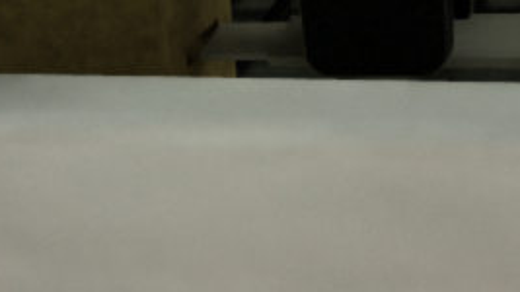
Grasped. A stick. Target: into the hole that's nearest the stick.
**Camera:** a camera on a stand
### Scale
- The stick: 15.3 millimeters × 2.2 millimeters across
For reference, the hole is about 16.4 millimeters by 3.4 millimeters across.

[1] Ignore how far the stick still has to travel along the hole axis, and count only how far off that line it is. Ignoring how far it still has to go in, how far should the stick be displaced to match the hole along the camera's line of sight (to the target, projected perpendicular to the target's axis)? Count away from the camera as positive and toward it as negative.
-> +3 mm

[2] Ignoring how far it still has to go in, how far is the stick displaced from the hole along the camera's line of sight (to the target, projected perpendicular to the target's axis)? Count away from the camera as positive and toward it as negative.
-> -3 mm

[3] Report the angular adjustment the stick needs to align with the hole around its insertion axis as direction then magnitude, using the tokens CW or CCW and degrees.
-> CW 7

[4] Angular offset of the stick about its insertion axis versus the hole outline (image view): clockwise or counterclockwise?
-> counterclockwise

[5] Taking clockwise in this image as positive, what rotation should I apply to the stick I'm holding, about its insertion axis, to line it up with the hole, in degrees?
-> +7°
